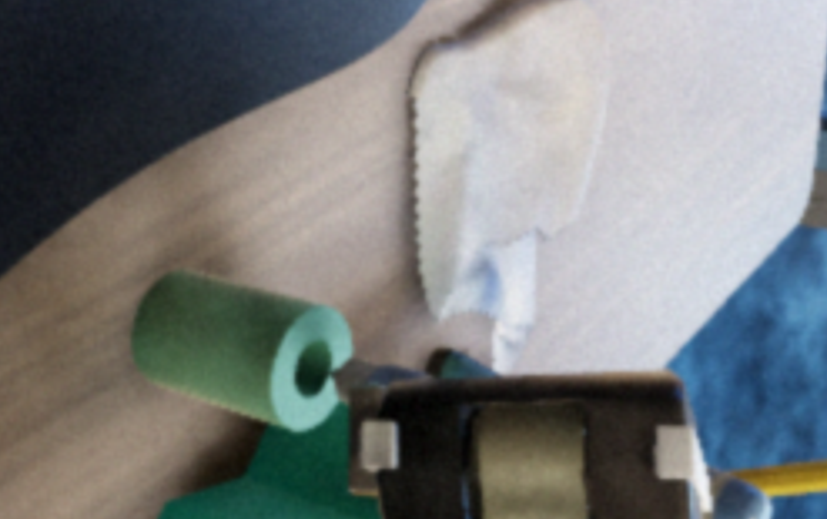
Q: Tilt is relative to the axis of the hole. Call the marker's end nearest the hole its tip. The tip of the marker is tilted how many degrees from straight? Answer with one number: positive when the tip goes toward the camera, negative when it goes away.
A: -11°

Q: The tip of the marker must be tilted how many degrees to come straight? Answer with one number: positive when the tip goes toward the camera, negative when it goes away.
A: +11°
